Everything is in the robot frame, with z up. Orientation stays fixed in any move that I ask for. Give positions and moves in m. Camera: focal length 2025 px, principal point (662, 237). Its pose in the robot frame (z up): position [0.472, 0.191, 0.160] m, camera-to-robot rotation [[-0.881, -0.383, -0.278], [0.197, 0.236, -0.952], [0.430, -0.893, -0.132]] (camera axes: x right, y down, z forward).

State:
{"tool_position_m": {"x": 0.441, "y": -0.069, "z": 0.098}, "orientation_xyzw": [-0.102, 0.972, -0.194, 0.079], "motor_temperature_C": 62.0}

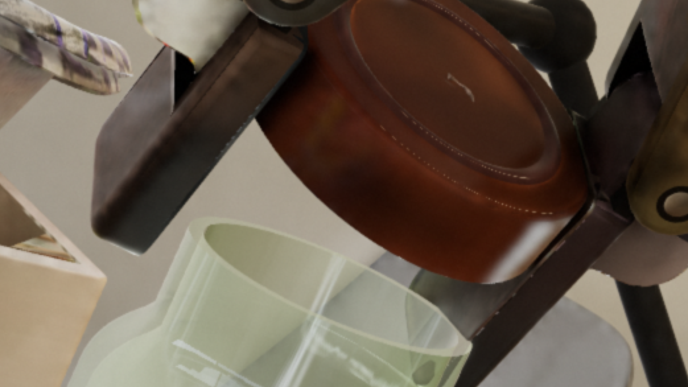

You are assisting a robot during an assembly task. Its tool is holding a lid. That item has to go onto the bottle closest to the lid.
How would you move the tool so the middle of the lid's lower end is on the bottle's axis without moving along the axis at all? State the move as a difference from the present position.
{"x": 0.000, "y": 0.000, "z": 0.000}
